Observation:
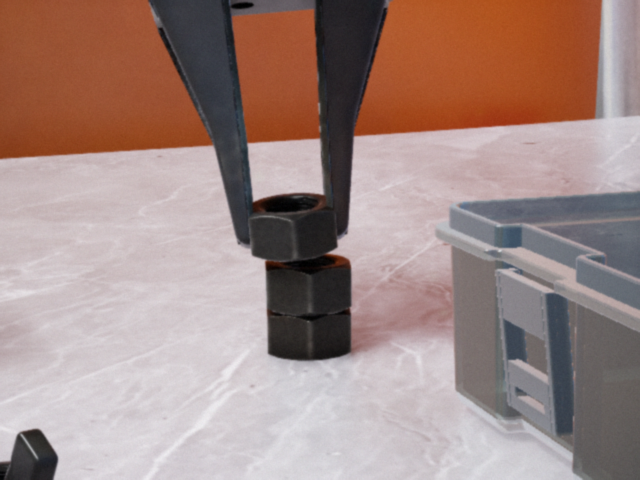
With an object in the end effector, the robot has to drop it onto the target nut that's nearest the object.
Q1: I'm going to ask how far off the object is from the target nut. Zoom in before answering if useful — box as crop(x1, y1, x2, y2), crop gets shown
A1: crop(180, 140, 370, 330)
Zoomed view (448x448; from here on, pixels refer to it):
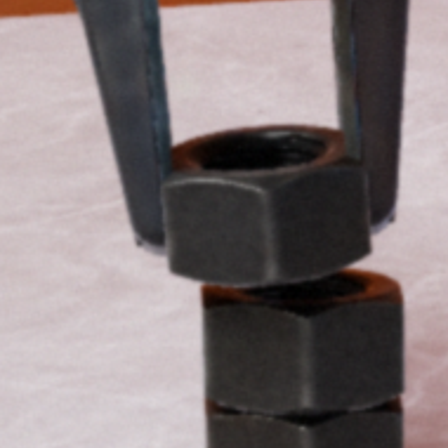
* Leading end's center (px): (269, 257)
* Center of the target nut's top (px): (301, 284)
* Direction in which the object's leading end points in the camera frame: [0.08, 0.96, 0.28]
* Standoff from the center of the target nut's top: 4.1 mm
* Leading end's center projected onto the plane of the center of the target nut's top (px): (269, 291)
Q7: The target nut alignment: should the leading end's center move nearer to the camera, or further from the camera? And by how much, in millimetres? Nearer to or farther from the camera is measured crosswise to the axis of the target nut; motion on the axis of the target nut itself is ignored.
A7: 3.9 mm further
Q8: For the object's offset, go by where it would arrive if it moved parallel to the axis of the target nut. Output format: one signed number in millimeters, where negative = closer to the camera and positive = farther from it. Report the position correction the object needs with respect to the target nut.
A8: 3.9
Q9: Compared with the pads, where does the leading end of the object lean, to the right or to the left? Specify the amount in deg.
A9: 0 degrees
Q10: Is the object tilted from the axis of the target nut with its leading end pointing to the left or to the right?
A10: Right
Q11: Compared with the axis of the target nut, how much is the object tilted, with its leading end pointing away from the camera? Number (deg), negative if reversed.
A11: 6
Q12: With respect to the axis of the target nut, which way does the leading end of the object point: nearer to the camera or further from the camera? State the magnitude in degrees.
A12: 6 degrees further
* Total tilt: 7 degrees
